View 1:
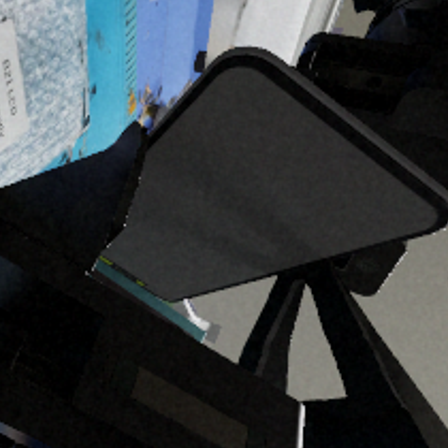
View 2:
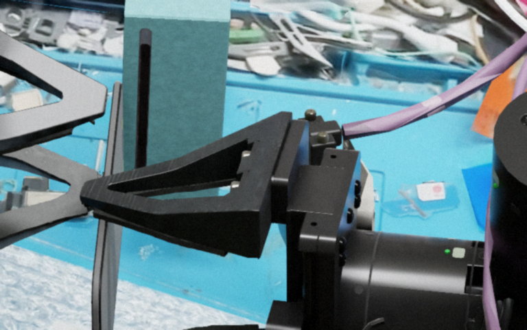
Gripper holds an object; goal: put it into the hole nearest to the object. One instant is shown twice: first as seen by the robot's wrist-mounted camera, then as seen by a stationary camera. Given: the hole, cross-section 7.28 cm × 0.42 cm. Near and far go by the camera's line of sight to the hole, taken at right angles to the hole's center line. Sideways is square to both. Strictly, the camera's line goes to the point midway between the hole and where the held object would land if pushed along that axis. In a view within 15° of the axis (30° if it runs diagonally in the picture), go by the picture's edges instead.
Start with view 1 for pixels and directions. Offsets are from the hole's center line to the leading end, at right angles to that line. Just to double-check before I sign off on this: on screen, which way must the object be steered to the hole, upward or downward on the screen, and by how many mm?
Downward, 17 mm
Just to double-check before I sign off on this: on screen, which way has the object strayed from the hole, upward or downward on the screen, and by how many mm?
Upward, 17 mm
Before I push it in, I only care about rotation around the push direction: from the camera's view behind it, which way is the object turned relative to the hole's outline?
Counterclockwise
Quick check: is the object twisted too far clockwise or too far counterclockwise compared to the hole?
counterclockwise
